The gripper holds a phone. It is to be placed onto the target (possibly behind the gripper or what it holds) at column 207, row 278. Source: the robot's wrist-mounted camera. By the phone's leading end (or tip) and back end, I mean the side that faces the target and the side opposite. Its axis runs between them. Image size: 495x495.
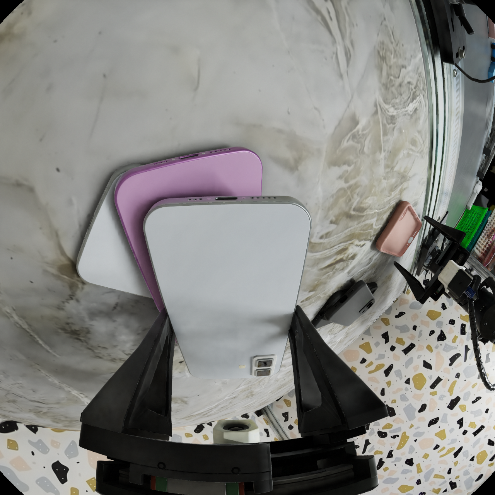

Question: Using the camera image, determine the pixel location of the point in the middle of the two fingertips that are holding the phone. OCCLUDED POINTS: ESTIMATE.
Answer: (231, 316)
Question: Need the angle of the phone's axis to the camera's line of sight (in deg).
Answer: 50 deg
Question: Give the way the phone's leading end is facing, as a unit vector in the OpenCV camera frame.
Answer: [-0.07, -0.54, 0.84]
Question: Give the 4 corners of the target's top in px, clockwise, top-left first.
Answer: (106, 180), (264, 146), (255, 319), (179, 350)
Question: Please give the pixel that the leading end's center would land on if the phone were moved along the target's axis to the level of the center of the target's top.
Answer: (216, 289)
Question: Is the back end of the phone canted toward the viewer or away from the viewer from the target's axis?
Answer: Toward
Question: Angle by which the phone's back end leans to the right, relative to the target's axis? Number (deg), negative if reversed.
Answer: -21
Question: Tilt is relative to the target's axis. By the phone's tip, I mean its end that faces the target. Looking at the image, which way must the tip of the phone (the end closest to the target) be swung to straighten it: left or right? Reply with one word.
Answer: left
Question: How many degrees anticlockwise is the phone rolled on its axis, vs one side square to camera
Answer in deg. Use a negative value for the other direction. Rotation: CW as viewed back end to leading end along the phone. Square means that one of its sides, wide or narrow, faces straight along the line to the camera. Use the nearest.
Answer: 1
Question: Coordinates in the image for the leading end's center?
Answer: (231, 316)
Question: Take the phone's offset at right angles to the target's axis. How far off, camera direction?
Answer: 13.4 mm too far from the camera.
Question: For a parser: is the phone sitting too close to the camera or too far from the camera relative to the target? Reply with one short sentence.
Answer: It is too far from the camera.
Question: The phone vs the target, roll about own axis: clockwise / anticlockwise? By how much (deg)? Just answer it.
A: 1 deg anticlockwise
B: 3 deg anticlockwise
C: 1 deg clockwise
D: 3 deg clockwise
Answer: D
